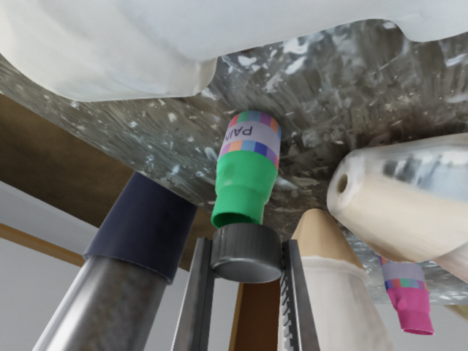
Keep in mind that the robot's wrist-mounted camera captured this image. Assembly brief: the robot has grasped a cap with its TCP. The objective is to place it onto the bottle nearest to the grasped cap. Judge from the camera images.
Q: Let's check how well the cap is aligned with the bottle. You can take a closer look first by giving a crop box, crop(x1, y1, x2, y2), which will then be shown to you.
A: crop(160, 170, 300, 310)
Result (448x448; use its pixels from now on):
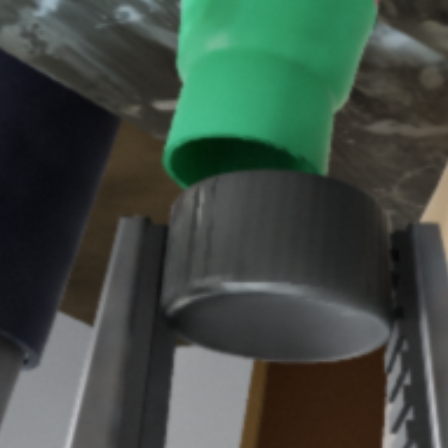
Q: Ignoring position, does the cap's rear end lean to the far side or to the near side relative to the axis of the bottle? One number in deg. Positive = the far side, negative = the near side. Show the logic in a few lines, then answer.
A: If it were straight, the cap would be seen about 66° from end-on
It's seen about 66° from end-on
Its rear end leans 66 - 66 = 0°
So: 0
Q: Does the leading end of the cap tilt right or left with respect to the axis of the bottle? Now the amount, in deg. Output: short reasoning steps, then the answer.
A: Leading end at (279,220)
10 mm back along its center line: (277,281)
If it were straight, that would be at (270,280)
The difference has a component of 7.2 px right
At about 6.49 px/mm, that's 7.2 / 6.49 = 1.1 mm
Its rear end leans asin(1.1 / 10) = 6° that way, so its leading end points left
So: 6° left
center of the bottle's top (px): (242,176)
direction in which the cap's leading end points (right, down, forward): [0.07, -0.76, 0.64]
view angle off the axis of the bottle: 64°
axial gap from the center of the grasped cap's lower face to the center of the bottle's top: 6.5 mm
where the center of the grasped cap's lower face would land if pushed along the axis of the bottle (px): (285,185)
